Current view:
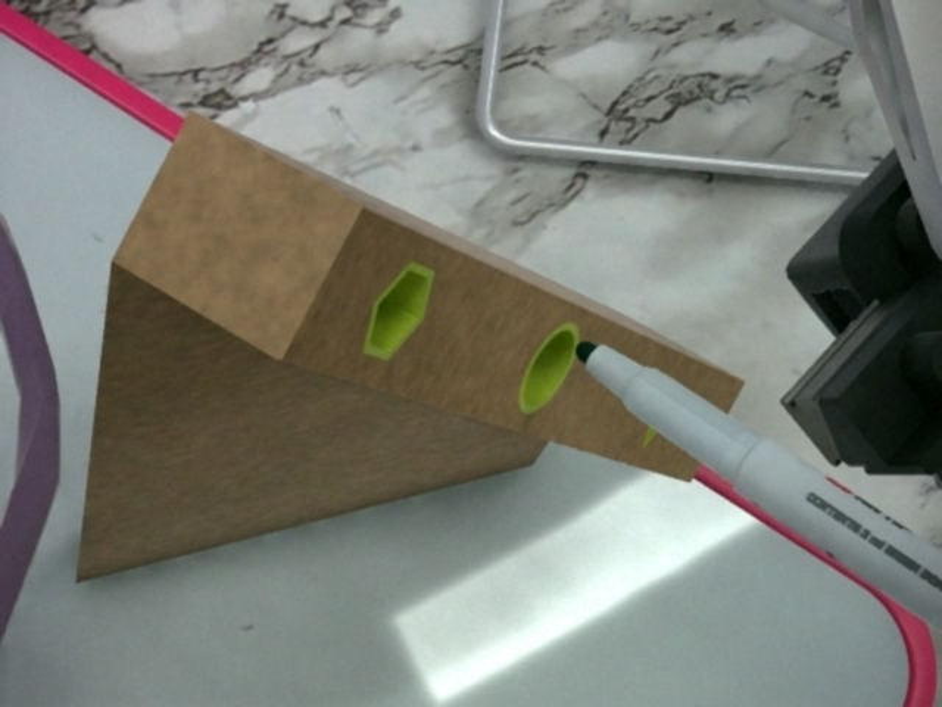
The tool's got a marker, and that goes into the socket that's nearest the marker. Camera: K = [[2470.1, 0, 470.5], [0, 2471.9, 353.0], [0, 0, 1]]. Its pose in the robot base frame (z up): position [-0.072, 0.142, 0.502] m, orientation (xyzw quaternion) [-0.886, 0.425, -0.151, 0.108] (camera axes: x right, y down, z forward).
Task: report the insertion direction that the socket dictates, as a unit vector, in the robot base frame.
[0.00, 0.93, -0.36]
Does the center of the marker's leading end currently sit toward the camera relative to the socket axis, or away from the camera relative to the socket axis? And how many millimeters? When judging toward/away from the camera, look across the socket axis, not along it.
5.5 mm toward
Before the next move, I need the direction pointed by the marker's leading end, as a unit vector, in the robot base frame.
[0.09, 0.92, -0.38]
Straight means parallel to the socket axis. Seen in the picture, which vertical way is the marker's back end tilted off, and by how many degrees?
Down, 4°
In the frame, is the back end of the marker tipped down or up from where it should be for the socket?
down
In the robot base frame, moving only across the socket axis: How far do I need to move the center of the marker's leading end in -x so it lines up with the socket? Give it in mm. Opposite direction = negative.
2.6
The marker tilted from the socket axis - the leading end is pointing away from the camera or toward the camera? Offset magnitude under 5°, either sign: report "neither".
neither
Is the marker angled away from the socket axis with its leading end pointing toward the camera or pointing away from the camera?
away
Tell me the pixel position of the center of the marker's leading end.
(577, 345)
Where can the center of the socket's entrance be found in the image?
(549, 368)
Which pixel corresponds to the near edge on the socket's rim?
(535, 360)
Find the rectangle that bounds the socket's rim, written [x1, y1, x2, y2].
[524, 330, 574, 405]
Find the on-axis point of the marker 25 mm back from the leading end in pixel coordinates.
(701, 429)
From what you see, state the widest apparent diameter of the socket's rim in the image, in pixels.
85
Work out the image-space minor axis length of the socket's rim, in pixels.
31
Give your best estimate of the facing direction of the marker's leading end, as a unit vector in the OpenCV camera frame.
[-0.74, -0.51, 0.44]
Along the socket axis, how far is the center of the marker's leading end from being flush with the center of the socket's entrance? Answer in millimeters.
4.6 mm
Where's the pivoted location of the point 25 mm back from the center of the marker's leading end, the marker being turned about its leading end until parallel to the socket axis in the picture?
(710, 420)
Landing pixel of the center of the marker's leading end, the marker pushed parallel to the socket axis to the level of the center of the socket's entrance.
(554, 332)
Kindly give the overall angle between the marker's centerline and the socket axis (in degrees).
5
